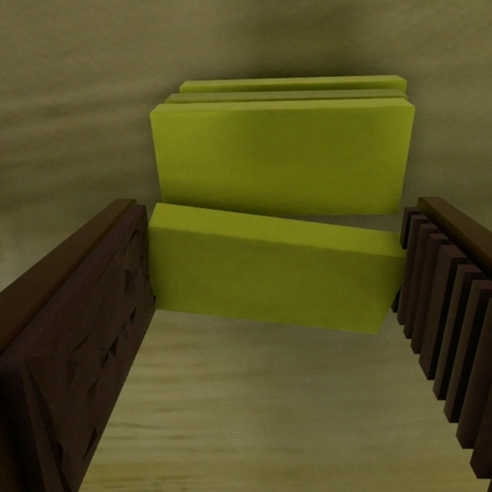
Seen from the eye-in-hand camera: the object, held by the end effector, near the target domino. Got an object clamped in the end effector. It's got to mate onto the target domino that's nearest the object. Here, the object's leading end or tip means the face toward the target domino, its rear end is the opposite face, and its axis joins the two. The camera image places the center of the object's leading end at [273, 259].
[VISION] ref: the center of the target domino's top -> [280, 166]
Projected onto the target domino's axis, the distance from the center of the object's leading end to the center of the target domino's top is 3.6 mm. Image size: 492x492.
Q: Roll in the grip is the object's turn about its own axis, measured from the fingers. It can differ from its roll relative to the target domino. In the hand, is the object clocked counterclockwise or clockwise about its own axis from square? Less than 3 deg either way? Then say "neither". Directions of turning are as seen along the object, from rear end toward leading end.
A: clockwise

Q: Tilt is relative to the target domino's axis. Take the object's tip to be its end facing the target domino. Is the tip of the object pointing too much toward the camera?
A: Yes

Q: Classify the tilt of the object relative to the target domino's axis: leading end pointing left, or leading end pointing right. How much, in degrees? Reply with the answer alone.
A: 0 deg

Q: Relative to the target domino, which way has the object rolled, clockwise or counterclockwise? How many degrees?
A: clockwise, 10 deg

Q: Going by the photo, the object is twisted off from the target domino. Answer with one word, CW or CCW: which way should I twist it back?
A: CCW

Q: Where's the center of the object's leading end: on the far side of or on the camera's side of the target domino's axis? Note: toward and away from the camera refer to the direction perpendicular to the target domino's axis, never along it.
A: far side

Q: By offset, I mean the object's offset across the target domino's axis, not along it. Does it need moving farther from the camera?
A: No.

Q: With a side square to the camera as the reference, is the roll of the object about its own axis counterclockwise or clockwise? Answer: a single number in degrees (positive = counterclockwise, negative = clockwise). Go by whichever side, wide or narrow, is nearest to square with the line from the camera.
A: -11
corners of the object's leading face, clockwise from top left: [156, 201], [404, 232], [370, 307], [156, 282]
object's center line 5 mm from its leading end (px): [273, 276]
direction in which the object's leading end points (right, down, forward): [0.03, -0.62, 0.78]
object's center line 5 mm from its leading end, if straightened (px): [273, 273]
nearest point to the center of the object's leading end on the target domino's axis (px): [280, 173]
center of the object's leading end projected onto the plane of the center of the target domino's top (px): [272, 250]
